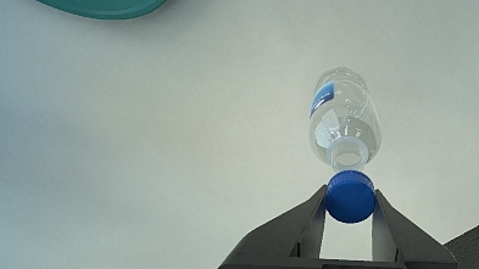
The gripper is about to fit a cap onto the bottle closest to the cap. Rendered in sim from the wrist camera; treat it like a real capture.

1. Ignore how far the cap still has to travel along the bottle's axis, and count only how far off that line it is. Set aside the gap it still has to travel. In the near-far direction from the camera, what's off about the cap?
It's too near the camera.
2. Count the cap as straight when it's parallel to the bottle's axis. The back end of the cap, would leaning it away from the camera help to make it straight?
Yes
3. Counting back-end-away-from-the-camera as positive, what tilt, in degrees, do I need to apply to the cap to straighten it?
12 degrees
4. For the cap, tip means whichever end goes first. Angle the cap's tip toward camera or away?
toward
